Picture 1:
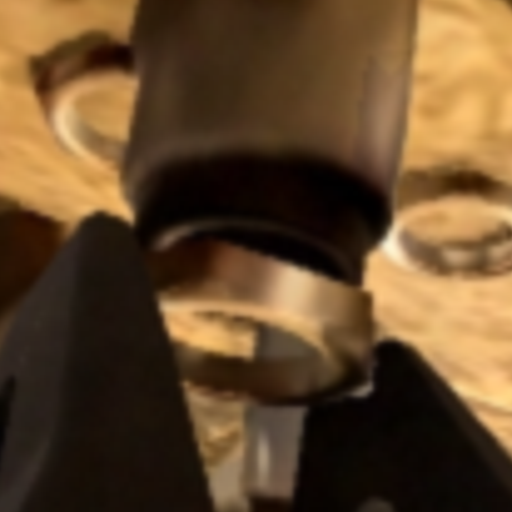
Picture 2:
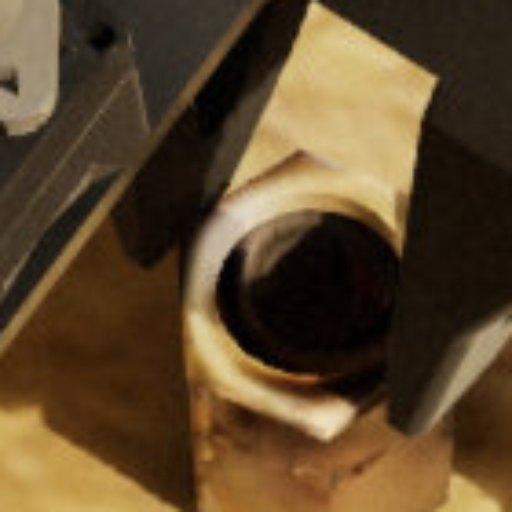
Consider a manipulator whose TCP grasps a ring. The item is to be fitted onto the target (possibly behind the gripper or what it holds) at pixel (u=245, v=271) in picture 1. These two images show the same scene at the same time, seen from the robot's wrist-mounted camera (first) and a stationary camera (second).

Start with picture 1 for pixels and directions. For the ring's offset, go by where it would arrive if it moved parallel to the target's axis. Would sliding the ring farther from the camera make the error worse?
Yes
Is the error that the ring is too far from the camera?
Yes
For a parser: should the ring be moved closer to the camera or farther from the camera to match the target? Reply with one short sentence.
It should be moved closer to the camera.
